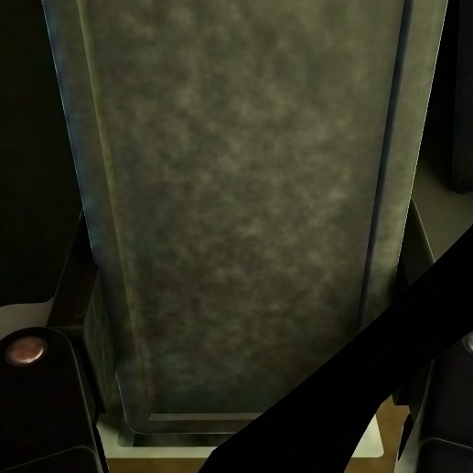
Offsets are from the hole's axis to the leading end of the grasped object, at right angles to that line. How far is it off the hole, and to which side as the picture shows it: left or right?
2 mm to the right

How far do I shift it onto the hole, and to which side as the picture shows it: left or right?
2 mm to the left
